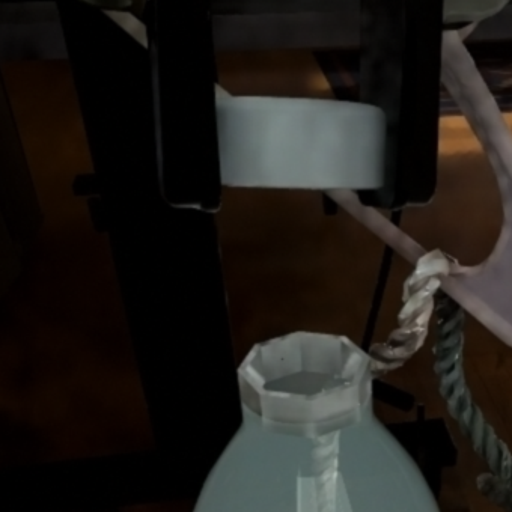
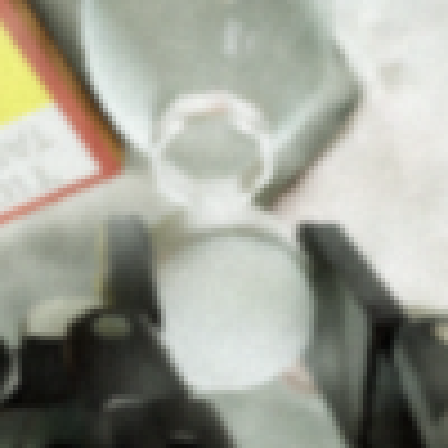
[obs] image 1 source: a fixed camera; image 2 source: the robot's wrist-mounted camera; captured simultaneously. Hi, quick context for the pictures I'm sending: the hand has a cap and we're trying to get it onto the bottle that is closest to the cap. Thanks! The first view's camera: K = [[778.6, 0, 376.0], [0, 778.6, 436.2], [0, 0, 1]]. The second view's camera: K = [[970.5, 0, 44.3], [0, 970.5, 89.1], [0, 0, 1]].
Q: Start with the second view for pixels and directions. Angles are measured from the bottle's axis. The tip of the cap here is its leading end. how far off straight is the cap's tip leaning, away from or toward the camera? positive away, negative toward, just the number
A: +15°
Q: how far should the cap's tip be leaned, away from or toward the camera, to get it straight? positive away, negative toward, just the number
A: -15°
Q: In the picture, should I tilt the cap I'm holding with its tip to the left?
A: No
